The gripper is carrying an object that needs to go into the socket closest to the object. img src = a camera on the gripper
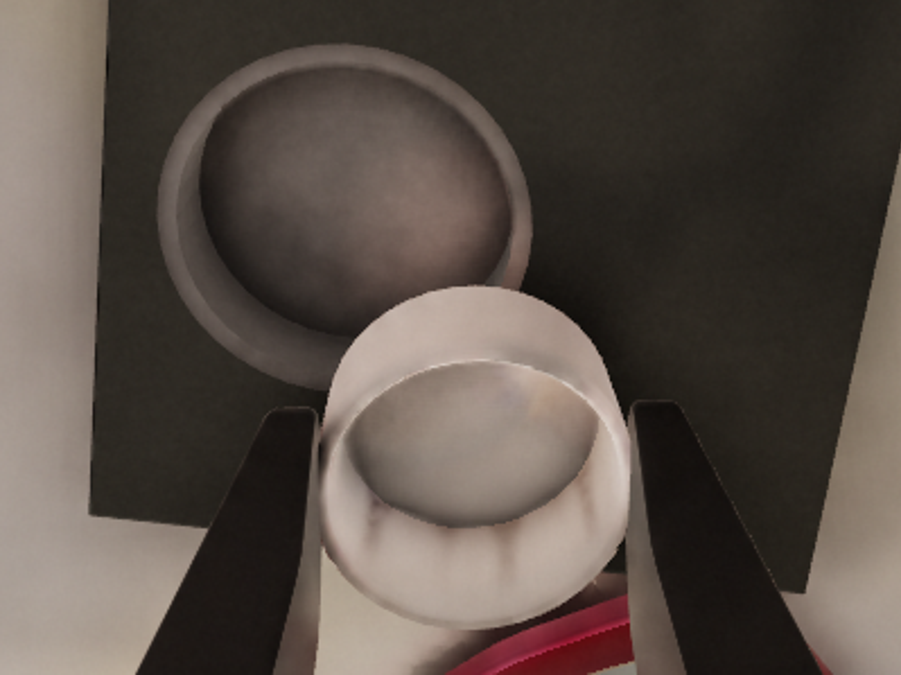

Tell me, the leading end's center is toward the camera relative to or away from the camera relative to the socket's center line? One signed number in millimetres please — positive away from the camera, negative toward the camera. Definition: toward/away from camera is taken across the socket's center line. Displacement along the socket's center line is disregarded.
12.1
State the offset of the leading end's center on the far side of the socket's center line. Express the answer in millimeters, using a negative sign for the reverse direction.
12.1
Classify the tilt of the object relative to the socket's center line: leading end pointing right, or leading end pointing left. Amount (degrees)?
left, 6°
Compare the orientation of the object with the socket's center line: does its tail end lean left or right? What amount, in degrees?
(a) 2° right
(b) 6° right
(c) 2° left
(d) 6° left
b
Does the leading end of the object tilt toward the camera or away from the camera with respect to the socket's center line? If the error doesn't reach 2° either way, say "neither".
neither
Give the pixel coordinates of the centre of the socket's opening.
(345, 225)
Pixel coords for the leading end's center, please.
(471, 409)
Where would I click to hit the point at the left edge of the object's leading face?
(330, 384)
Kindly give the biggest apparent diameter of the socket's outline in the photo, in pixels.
338 px
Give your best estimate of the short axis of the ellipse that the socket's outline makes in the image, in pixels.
309 px
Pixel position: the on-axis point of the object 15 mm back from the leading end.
(476, 498)
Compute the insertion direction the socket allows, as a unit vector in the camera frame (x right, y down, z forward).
[-0.02, -0.30, 0.95]
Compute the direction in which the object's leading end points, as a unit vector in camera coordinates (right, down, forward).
[-0.11, -0.33, 0.94]
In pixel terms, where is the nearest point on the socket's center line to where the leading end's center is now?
(332, 257)
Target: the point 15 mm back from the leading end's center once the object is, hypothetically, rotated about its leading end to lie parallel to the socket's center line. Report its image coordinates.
(460, 494)
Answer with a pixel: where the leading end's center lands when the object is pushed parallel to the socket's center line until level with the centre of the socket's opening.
(476, 370)
